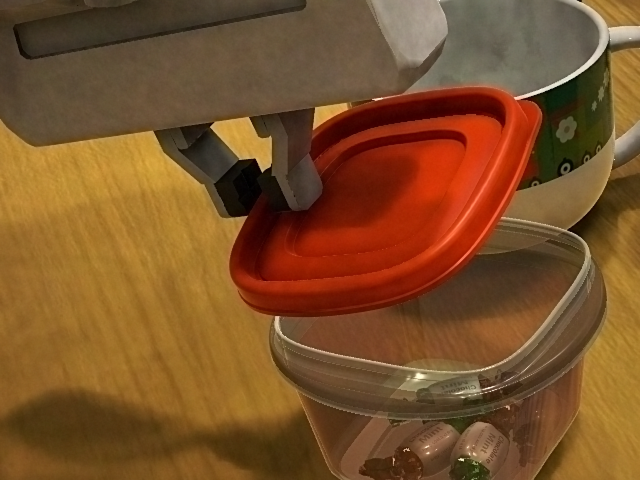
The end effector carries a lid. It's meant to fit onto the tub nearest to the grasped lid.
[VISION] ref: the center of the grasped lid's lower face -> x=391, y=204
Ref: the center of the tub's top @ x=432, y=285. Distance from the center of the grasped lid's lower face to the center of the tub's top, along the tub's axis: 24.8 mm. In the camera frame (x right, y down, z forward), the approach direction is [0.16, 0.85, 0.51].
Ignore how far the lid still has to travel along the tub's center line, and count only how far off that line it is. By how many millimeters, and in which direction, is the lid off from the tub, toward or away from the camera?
21.5 mm away from the camera

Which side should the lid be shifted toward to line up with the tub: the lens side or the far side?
the lens side

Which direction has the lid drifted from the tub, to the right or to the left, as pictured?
It has drifted to the left.

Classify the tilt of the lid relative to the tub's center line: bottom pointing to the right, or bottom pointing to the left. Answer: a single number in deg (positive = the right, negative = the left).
19

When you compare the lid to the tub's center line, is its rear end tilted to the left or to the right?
Left

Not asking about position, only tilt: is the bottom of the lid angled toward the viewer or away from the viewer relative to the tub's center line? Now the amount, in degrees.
Away, 4°

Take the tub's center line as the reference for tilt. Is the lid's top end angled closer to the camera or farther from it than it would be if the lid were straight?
It's angled closer to the camera.

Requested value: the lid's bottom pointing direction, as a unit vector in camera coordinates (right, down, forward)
[0.47, 0.72, 0.51]

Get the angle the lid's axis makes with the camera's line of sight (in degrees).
59°

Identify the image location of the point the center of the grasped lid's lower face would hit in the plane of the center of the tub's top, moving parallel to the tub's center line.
x=400, y=260
